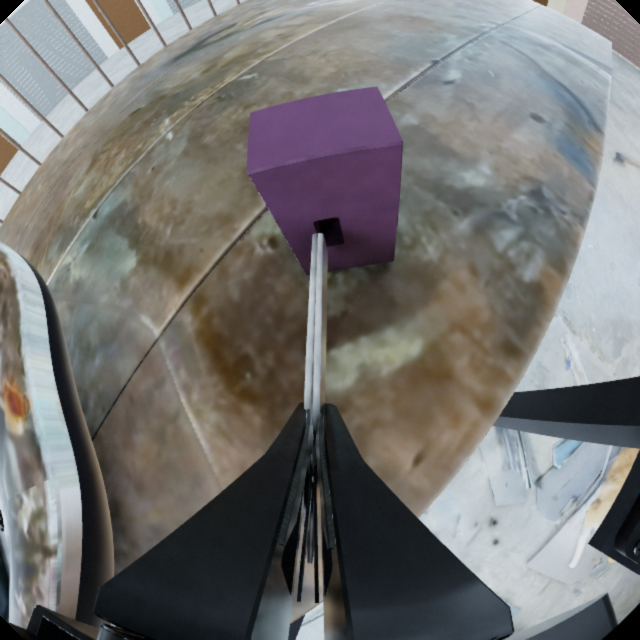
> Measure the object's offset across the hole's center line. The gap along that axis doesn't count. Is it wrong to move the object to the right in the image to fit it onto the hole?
No
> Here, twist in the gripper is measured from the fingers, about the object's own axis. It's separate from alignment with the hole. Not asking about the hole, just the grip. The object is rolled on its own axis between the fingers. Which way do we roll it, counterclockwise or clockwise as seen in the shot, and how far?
Clockwise, 8°
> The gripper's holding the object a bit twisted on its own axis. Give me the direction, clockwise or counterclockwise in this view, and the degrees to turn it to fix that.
Clockwise, 8°
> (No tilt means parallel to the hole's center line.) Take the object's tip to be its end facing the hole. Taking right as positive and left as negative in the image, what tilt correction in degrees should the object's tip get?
-8°
